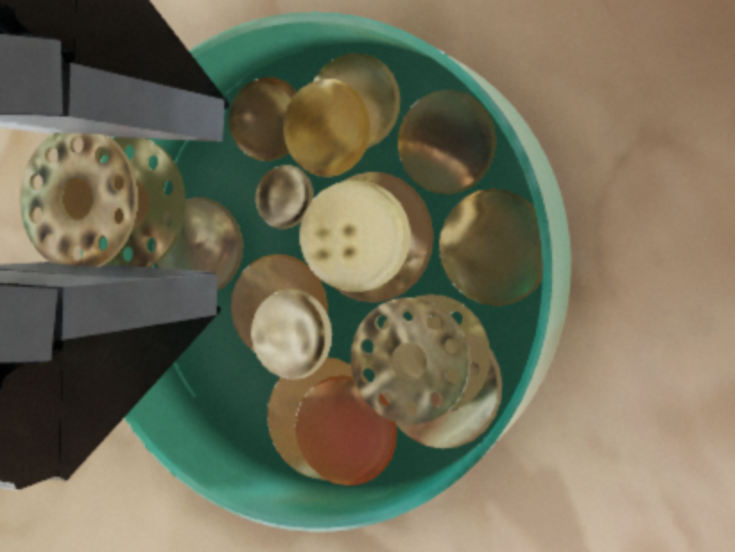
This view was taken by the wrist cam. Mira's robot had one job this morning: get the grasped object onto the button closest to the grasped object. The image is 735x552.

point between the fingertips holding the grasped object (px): (130, 203)
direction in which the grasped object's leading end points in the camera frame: [0.30, -0.02, 0.96]

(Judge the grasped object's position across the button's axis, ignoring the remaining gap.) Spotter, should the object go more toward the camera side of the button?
No

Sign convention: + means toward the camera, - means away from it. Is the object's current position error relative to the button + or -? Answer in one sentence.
The error is +.
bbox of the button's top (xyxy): [150, 197, 238, 294]
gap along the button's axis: 30 mm

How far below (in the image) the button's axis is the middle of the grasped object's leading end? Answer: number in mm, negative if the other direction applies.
-7
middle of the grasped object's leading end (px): (130, 203)
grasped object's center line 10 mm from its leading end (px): (82, 201)

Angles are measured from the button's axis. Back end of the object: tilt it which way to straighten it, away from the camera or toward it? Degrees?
Toward the camera, 4°

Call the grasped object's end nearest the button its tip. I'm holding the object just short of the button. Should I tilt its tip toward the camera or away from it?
Away from the camera.
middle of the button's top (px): (194, 246)
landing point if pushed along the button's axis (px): (234, 207)
